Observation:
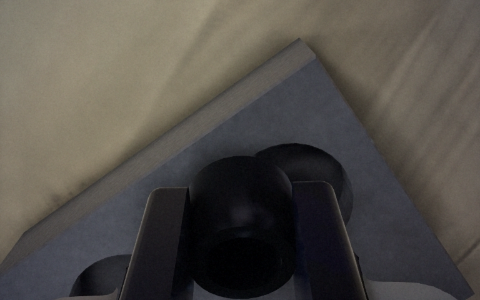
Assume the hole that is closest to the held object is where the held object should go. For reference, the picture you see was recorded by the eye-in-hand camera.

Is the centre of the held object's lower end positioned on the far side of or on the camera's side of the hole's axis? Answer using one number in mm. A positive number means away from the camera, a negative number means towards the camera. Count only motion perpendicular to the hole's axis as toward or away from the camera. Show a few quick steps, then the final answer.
Leading end at [240, 197], hole at [289, 204]
Gap along the axis ≈ 3.6 mm
Pushed straight in, it lands at [239, 189]
Its miss has a component of 22.1 px towards the camera
Scale that way ≈ 4.55 px/mm
Offset = 22.1 / 4.55 = 4.9 mm
So: -4.9
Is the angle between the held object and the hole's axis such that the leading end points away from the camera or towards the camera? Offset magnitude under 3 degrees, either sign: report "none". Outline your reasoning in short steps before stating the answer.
Leading end at [240, 197]
10 mm back along its center line: [241, 234]
If it were straight, that would be at [241, 220]
The difference has a component of 15.3 px away from the camera
At about 5.06 px/mm, that's 15.3 / 5.06 = 3.0 mm
Its tail end leans asin(3.0 / 10) = 17° that way, so its leading end points towards the camera
So: Towards
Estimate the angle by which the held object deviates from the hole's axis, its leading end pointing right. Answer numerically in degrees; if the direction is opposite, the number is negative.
3
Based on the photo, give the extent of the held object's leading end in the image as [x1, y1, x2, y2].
[187, 155, 292, 234]
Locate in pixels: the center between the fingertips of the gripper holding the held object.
[241, 236]
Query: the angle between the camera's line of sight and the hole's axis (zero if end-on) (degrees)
25 degrees
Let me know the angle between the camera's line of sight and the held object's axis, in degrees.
42 degrees
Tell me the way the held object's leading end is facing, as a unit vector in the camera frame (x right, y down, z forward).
[-0.02, -0.60, 0.80]
